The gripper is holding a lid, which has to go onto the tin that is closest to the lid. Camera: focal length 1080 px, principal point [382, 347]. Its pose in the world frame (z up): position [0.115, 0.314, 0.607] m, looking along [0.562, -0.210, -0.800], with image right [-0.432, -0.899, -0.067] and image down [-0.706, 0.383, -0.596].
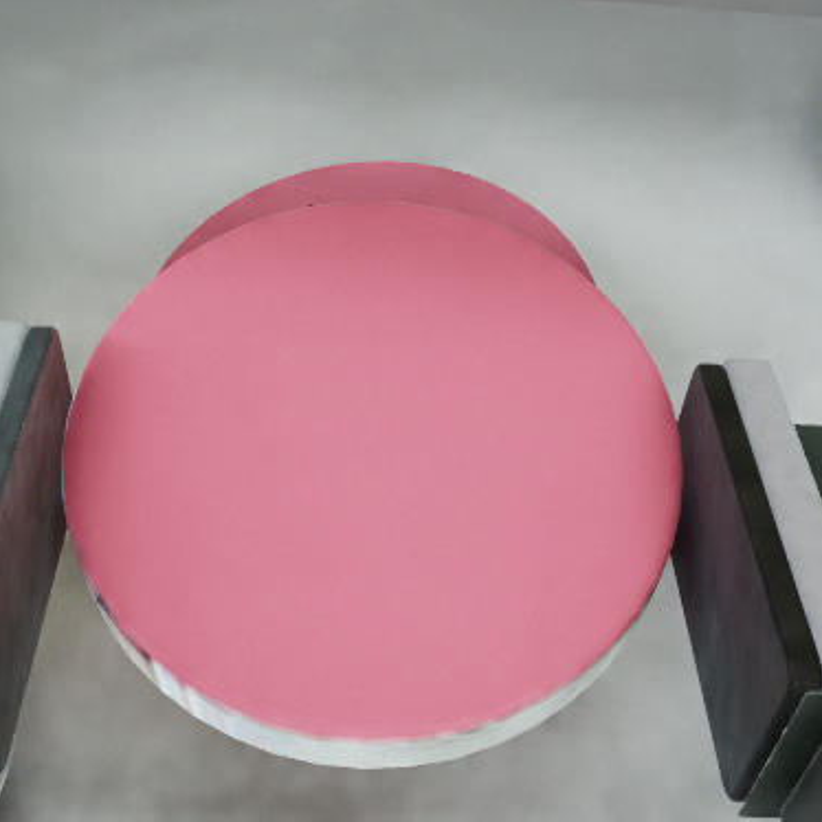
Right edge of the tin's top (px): [601, 294]
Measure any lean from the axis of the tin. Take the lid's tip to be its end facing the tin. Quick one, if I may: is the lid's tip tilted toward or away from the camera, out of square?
Away
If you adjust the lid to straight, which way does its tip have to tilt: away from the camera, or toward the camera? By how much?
Toward the camera, 2 degrees
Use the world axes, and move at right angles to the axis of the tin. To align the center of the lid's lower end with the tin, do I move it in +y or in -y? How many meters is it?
-y, 0.0110 m
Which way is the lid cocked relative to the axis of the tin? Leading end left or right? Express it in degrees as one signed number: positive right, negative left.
-5
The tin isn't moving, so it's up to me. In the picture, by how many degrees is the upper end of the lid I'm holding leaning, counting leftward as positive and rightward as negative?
-5°
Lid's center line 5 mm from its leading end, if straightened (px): [369, 438]
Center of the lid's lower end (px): [373, 462]
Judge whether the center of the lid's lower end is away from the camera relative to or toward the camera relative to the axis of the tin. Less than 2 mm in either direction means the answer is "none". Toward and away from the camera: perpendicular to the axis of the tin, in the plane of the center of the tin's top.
Toward
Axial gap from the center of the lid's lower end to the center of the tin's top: 0.0139 m
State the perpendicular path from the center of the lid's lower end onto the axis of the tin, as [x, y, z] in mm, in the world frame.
[27.9, -11.0, 0.0]
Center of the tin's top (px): [366, 326]
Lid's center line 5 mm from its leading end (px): [373, 439]
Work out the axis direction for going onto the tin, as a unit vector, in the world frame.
[0.00, 0.00, -1.00]
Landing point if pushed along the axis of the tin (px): [381, 520]
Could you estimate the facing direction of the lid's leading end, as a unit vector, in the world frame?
[0.06, 0.07, -1.00]
